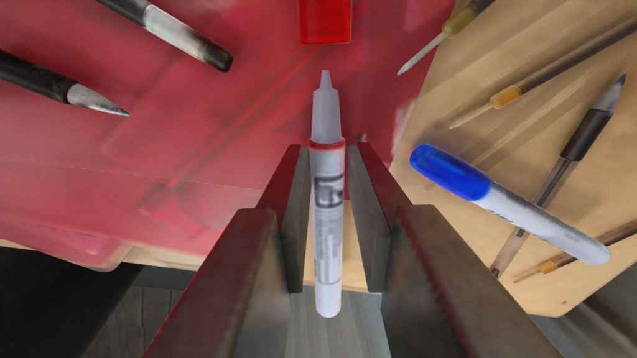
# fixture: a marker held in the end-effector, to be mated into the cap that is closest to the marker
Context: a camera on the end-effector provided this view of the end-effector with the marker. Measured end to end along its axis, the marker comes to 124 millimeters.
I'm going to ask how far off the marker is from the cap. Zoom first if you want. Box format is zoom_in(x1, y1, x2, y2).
zoom_in(250, 30, 400, 180)
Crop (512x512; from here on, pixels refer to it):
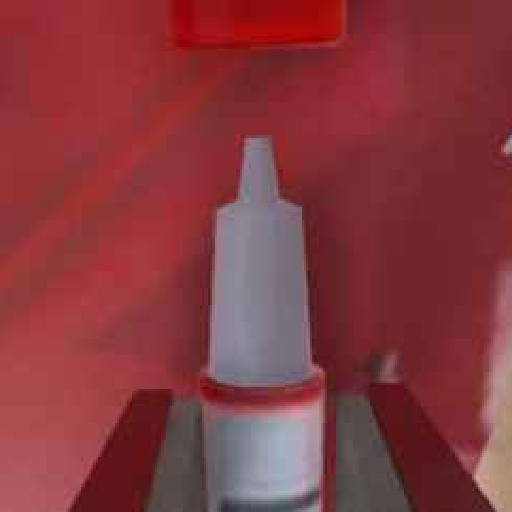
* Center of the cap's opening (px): (257, 48)
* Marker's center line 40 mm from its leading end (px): (258, 496)
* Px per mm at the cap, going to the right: 10.8
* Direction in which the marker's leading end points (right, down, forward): [-0.01, -0.90, -0.43]
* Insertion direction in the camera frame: [-0.04, -0.86, -0.51]
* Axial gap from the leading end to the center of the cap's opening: 7.8 mm
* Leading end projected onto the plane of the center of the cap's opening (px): (256, 48)

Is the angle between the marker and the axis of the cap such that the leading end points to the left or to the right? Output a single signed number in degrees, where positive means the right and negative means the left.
+1

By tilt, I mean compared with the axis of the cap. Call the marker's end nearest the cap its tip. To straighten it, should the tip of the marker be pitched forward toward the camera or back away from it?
The tip should be pitched forward toward the camera.

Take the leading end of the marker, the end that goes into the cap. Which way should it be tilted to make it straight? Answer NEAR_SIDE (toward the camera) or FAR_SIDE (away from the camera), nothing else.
NEAR_SIDE
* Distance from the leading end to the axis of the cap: 2.8 mm
